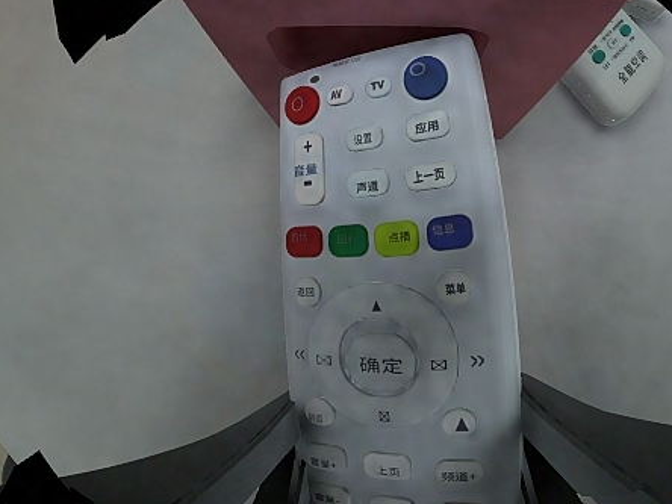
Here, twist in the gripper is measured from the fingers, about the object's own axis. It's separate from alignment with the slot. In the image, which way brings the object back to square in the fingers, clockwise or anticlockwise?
clockwise
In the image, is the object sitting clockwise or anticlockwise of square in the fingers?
anticlockwise
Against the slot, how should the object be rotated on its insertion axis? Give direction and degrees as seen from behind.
Clockwise 20.8°
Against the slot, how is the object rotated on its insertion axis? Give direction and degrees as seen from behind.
Anticlockwise 20.8°
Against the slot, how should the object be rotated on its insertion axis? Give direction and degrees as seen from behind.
Clockwise 20.8°
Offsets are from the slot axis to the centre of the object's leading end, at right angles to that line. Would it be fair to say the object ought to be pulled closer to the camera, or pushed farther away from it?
pulled
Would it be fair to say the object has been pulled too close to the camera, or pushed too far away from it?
pushed
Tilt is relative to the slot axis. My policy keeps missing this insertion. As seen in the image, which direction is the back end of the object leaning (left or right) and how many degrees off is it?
Right, 5.5 degrees
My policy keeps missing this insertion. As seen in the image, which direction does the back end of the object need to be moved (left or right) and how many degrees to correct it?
Left, 5.5 degrees
